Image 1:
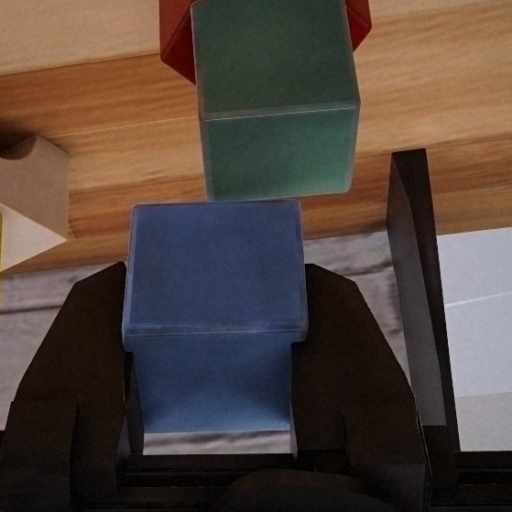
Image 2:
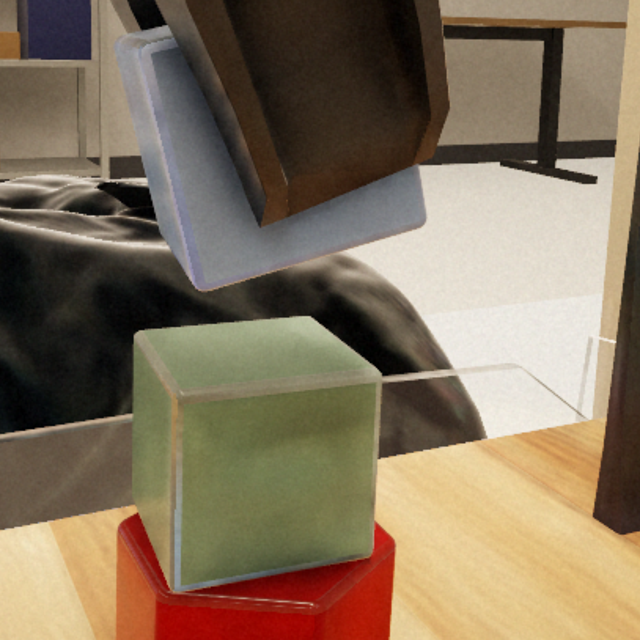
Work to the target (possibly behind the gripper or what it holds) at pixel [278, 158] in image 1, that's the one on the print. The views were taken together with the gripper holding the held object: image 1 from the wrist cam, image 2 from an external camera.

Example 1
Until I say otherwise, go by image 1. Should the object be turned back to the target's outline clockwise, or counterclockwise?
counterclockwise
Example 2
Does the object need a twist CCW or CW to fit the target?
It needs a 3° twist CCW.
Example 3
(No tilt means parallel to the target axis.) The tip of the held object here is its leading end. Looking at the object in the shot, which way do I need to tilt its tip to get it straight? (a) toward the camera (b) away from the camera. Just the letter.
a
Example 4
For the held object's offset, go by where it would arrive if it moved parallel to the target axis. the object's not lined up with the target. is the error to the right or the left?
to the left
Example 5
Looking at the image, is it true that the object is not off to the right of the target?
Yes
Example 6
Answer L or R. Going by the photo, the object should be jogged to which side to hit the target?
R
